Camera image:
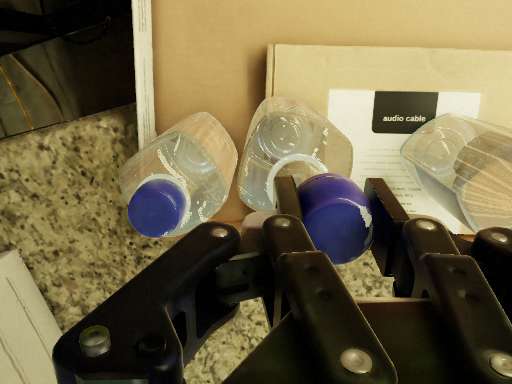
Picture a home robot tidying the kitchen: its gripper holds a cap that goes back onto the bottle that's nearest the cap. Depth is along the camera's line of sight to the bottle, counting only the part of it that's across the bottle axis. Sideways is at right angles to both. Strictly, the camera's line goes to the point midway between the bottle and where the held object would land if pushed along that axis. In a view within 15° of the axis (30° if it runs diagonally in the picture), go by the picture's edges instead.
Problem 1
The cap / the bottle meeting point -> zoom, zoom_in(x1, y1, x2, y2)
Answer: zoom_in(230, 120, 370, 260)
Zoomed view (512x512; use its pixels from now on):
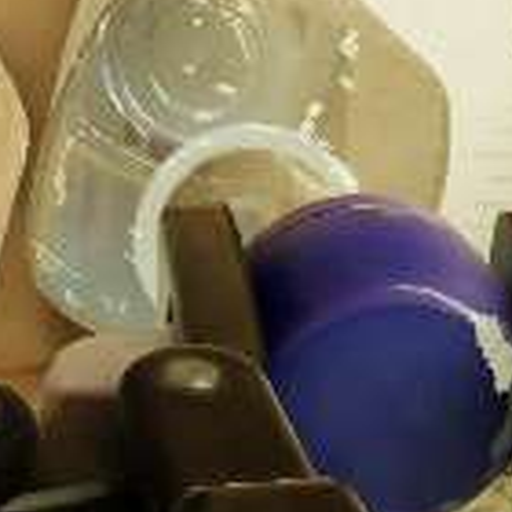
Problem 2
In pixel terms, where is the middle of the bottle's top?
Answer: [261, 279]
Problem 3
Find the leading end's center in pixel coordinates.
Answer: [350, 315]
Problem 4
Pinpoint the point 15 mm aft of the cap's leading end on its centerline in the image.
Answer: [377, 384]
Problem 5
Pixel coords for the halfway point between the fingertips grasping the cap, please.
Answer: [353, 282]
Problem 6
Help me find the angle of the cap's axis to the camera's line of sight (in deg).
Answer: 29
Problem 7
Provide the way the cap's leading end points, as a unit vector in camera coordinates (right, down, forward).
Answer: [-0.03, -0.42, 0.91]
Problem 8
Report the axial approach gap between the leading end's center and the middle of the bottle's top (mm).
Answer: 34.0
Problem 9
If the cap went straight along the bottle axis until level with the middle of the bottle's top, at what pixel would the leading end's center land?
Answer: [314, 230]
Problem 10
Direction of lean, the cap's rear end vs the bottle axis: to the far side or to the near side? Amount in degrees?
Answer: 9° to the far side
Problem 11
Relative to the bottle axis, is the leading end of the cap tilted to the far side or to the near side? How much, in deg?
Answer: 9° to the near side
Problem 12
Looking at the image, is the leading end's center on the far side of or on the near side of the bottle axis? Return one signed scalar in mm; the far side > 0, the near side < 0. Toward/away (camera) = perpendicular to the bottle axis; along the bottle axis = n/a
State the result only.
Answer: -4.0
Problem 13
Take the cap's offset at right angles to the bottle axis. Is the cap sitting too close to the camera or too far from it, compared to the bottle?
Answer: Too close
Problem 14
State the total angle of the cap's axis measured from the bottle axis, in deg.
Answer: 9
